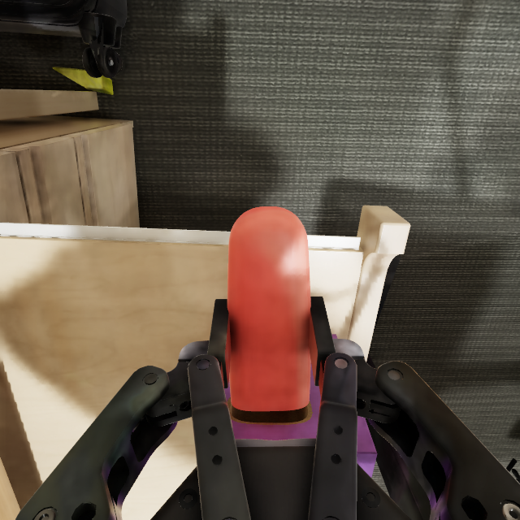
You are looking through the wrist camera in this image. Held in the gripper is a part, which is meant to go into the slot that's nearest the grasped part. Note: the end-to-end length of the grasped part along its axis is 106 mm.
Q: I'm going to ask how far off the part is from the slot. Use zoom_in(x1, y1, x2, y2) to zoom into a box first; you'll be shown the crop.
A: zoom_in(90, 200, 410, 520)
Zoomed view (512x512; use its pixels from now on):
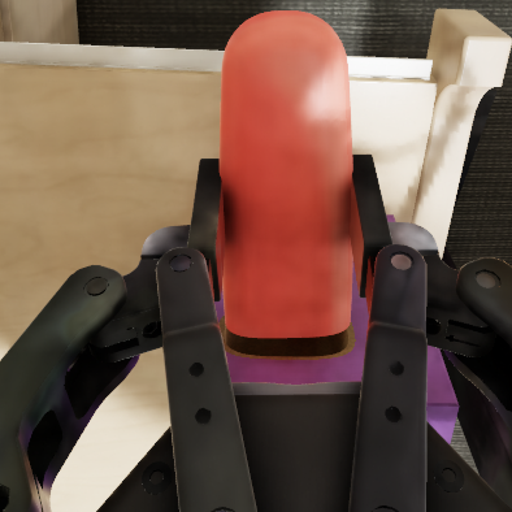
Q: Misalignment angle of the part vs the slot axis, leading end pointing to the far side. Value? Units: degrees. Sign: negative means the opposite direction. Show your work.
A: If it were straight, the part would be seen about 45° from end-on
It's seen about 43° from end-on
Its rear end leans 45 - 43 = 2° to the near side, so its leading end points to the far side
So: 2
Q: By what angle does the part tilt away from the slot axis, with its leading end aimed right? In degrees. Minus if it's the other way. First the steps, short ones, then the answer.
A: Leading end at (287, 315)
50 mm back along its center line: (286, 193)
If it were straight, that would be at (295, 190)
The difference has a component of 9.0 px left
At about 3.32 px/mm, that's 9.0 / 3.32 = 2.7 mm
Its rear end leans asin(2.7 / 50) = 3° that way, so its leading end points right
So: 3
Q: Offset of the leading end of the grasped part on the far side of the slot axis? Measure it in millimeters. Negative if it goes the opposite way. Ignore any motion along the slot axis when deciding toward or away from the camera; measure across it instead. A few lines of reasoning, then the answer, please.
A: Leading end at (287, 315), slot at (286, 332)
Gap along the axis ≈ 12.0 mm
Pushed straight in, it lands at (285, 341)
Its miss has a component of 9.6 px to the near side
Scale that way ≈ 2.25 px/mm
Offset = 9.6 / 2.25 = 4.3 mm
So: -4.3
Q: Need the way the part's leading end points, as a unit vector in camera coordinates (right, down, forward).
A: [0.02, 0.90, 0.44]
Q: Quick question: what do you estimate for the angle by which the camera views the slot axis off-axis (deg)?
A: 44
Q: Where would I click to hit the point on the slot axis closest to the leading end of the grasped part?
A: (287, 306)
